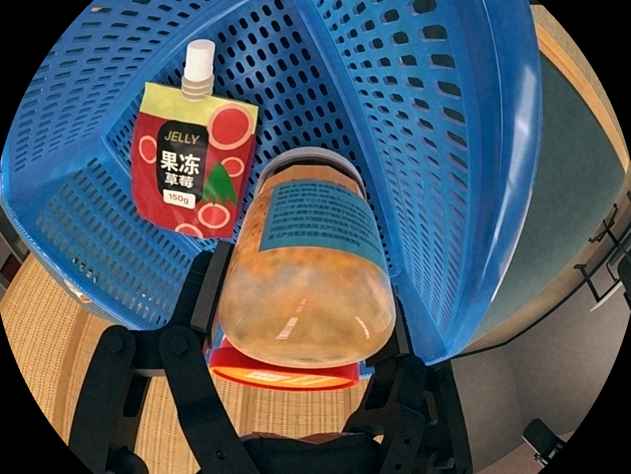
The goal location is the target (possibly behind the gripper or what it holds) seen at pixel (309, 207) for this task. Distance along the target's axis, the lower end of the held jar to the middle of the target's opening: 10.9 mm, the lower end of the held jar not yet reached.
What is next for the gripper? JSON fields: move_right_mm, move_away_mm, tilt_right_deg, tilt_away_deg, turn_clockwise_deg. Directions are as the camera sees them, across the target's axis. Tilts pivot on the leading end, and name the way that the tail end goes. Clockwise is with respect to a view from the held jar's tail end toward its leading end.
{"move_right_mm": -0.6, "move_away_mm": 4.0, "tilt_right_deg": 0, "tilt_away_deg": -1, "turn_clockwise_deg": 0}
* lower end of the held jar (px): (310, 214)
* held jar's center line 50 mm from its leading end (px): (307, 294)
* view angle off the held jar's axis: 40.6 degrees
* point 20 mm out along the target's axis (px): (308, 230)
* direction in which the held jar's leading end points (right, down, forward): [0.01, -0.72, 0.69]
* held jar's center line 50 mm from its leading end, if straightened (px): (307, 292)
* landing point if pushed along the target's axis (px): (310, 202)
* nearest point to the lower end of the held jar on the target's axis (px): (309, 219)
